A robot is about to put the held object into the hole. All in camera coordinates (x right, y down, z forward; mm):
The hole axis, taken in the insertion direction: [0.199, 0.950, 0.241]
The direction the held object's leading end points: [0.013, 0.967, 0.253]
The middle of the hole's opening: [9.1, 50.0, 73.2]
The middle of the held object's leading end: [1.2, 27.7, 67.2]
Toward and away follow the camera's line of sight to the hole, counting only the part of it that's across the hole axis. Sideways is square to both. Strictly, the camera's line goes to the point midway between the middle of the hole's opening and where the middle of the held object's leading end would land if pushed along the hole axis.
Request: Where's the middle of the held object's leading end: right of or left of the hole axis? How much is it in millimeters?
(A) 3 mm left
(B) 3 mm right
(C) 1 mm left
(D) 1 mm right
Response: A
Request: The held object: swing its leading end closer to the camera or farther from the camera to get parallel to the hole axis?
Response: Closer
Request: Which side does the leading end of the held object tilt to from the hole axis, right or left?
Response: Left
